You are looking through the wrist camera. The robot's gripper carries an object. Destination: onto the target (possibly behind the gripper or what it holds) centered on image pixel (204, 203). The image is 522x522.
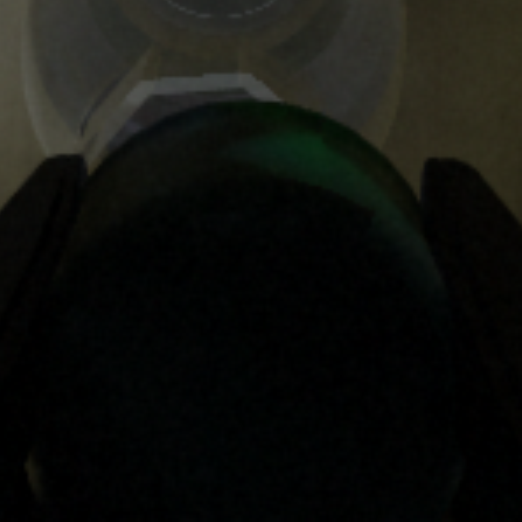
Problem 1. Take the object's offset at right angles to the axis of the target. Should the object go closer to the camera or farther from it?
Closer
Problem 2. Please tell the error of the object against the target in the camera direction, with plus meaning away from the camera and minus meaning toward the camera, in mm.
+3.5 mm
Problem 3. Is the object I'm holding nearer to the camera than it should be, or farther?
It's farther than it should be.
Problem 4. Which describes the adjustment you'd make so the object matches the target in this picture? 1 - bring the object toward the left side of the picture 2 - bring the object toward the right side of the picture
1
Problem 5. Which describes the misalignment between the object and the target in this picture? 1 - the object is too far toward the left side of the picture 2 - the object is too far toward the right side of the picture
2
